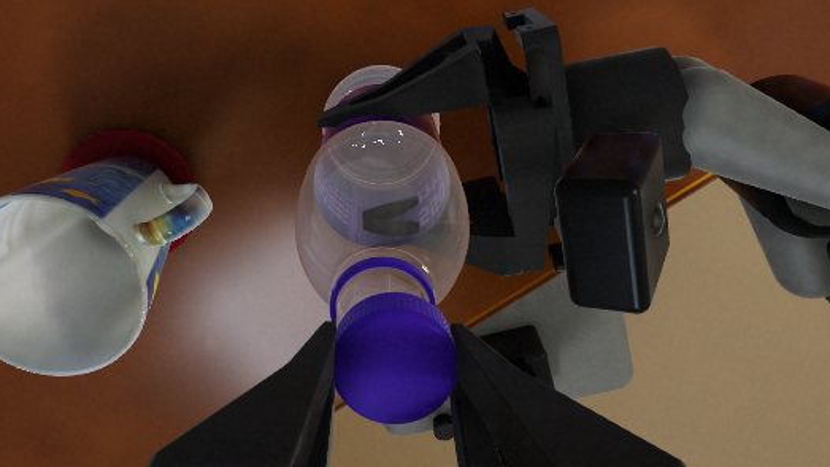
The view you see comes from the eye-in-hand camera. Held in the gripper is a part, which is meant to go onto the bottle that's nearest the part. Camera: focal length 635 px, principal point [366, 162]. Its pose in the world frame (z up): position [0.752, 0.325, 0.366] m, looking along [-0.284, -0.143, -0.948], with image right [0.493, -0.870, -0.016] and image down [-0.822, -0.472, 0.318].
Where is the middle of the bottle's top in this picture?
[382, 331]
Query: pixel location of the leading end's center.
[393, 345]
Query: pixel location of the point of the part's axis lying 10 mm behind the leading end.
[394, 368]
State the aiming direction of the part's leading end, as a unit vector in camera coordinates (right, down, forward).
[0.00, -0.25, 0.97]
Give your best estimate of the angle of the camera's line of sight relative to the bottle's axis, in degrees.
33
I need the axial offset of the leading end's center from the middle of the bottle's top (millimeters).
7
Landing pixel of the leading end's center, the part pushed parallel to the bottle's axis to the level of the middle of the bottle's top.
[392, 330]
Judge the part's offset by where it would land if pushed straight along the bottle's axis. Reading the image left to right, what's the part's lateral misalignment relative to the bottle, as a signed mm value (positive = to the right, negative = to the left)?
+3 mm
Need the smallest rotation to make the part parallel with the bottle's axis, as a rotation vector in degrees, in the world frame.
[1, -4, 0]
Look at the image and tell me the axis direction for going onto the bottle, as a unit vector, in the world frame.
[0.00, 0.00, -1.00]
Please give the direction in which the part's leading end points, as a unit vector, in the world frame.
[-0.07, -0.02, -1.00]
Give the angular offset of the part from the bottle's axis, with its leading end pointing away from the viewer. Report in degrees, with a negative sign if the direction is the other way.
4
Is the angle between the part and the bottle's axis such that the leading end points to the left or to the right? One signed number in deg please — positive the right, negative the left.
-1
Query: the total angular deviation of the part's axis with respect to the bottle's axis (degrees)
4
